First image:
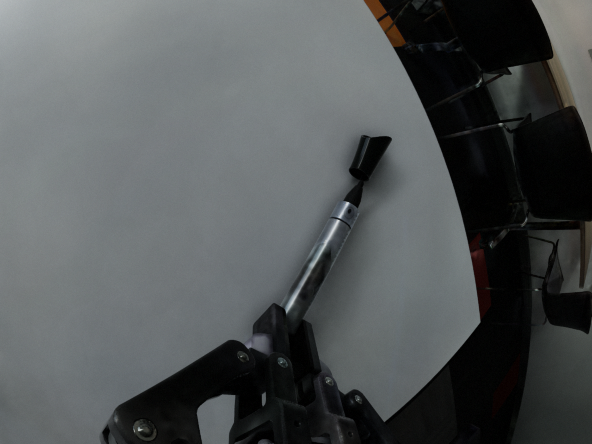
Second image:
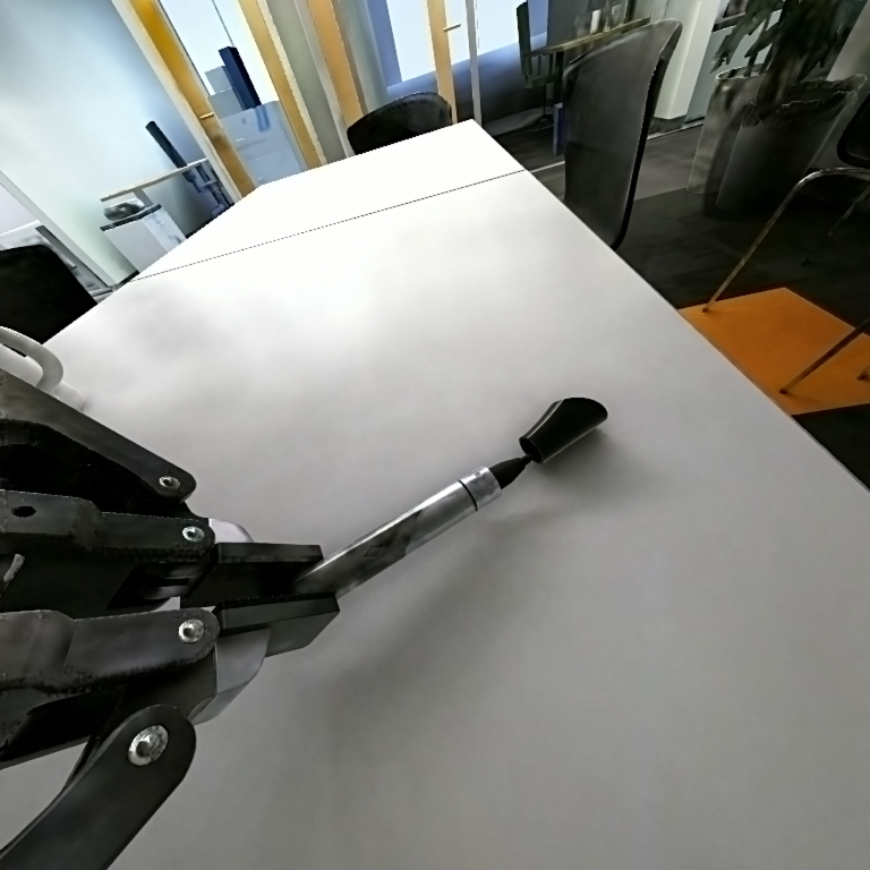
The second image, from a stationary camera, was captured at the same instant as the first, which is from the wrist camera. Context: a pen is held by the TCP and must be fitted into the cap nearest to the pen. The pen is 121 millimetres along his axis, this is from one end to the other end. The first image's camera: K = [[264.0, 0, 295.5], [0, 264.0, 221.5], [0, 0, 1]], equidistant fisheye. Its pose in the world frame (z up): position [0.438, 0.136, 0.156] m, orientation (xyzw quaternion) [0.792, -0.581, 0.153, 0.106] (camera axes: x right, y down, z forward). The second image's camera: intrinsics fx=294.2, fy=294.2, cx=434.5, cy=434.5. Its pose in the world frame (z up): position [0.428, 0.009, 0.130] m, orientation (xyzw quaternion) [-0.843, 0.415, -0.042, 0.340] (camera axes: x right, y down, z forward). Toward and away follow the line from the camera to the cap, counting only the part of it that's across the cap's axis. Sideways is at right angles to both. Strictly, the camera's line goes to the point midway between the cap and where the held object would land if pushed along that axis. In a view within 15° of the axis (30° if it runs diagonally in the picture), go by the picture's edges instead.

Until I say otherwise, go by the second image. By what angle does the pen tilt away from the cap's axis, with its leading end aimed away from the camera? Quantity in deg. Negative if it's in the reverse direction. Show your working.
If it were straight, the pen would be seen about 67° from end-on
It's seen about 61° from end-on
Its back end leans 67 - 61 = 6° nearer to the camera, so its leading end points further from the camera
Answer: 6
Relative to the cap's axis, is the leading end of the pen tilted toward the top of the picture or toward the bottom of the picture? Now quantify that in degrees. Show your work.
Leading end at (532, 456)
50 mm back along its center line: (439, 512)
If it were straight, that would be at (443, 522)
The difference has a component of 10.3 px toward the top of the picture
At about 2.45 px/mm, that's 10.3 / 2.45 = 4.2 mm
Its back end leans asin(4.2 / 50) = 5° that way, so its leading end points toward the bottom of the picture
Answer: 5° down
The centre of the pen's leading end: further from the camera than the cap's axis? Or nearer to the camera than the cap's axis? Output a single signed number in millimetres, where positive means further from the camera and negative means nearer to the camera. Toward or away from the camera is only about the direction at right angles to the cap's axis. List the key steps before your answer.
The second image: leading end at (532, 456), cap at (530, 450)
The first image: leading end at (362, 180), cap at (358, 174)
Let g be the gap along the axis, d the offset away from the second image's camera, and s the offset downward in the second image
s ≈ 2.4 mm
In the second image it looks 1.1 mm out along the axis: 0.91 g + 0.4 d = 1.1
In the first image it looks 4.1 mm across the axis (right is positive): -0.76 d + 0.65 s = 4.1
Solving: g = 2.7 mm, d = -3.3 mm
Answer: -3.3
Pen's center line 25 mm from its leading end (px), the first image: (347, 209)
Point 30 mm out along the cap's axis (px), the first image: (338, 211)
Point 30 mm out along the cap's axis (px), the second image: (480, 487)
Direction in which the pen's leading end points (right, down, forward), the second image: [0.86, -0.45, 0.25]
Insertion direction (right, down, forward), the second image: [0.81, -0.55, 0.19]
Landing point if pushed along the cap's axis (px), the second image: (536, 452)
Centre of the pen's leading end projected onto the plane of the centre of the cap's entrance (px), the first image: (364, 177)
